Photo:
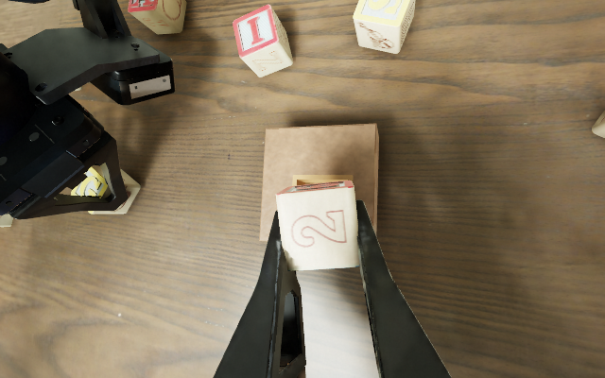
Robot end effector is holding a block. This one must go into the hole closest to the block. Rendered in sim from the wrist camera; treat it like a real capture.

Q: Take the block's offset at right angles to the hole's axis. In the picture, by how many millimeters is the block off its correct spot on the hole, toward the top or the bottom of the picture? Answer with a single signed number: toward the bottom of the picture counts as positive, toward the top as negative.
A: +5 mm

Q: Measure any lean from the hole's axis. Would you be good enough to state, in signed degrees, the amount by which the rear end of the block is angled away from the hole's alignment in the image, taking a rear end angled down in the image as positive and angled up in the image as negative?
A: +11°

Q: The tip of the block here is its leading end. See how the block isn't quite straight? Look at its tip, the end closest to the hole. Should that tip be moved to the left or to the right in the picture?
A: Right

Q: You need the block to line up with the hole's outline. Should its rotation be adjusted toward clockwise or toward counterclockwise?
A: It should be adjusted toward clockwise.

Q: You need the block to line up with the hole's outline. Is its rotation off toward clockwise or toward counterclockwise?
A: It's off toward counterclockwise.

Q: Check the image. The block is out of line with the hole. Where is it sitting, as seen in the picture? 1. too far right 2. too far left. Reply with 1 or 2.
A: 1
